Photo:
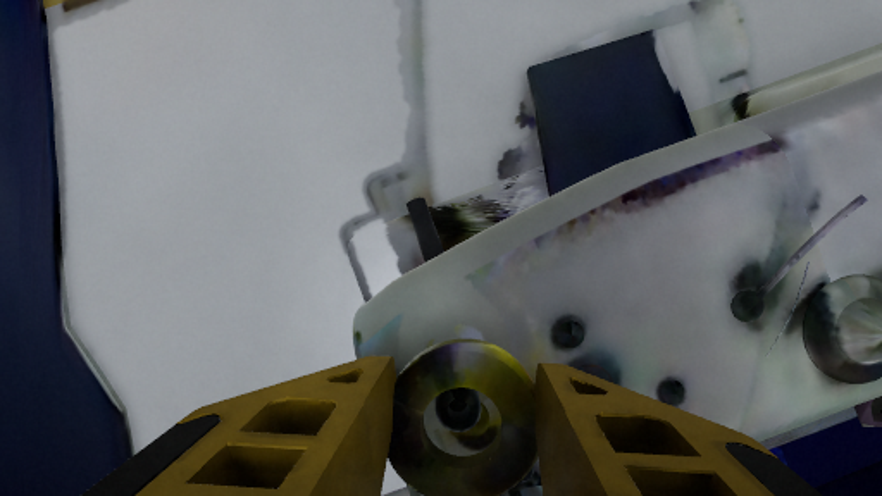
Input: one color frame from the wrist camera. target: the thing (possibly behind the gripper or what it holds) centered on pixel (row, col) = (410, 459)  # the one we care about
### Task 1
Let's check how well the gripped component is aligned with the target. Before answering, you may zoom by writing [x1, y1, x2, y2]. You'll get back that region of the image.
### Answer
[360, 256, 600, 496]
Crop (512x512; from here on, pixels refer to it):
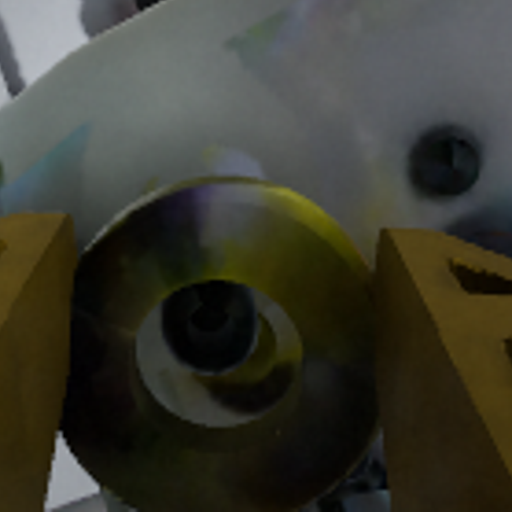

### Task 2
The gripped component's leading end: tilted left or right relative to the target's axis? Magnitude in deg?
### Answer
Right, 5 degrees

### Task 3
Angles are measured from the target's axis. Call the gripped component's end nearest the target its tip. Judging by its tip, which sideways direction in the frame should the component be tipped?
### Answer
Left

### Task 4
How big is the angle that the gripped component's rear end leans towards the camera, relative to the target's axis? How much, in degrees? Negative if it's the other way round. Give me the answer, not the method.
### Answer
-2

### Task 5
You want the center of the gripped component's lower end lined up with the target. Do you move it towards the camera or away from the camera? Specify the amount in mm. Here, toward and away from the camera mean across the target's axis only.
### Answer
Away, 0.2 mm

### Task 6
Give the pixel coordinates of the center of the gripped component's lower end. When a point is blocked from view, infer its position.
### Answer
[215, 341]

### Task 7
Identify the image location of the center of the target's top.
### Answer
[211, 328]

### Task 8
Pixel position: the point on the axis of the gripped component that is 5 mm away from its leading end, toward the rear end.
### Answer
[213, 364]

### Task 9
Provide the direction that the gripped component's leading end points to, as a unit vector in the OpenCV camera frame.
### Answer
[0.07, -0.06, 1.00]

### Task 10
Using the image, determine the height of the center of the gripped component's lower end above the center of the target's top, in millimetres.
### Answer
4.2 mm

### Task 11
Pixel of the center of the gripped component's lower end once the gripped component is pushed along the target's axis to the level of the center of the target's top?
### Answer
[212, 326]

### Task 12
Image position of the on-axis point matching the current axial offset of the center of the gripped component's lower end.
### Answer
[214, 343]
